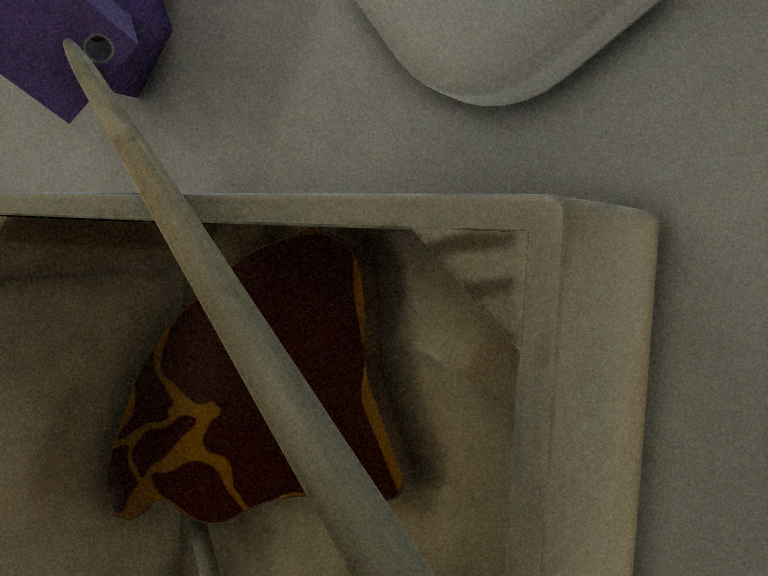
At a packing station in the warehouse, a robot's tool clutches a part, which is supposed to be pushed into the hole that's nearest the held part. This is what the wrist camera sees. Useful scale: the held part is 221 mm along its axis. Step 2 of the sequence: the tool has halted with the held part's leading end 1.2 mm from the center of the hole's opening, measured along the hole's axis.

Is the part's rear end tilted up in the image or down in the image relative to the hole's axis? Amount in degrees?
Down, 5°

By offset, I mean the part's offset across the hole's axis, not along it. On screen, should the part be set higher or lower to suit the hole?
lower

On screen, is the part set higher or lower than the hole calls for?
higher
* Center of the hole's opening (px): x=98, y=48
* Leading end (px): x=68, y=42
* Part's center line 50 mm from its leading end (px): x=120, y=128
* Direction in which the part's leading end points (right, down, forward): [-0.49, -0.54, 0.68]
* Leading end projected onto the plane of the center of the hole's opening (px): x=68, y=41
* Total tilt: 11°
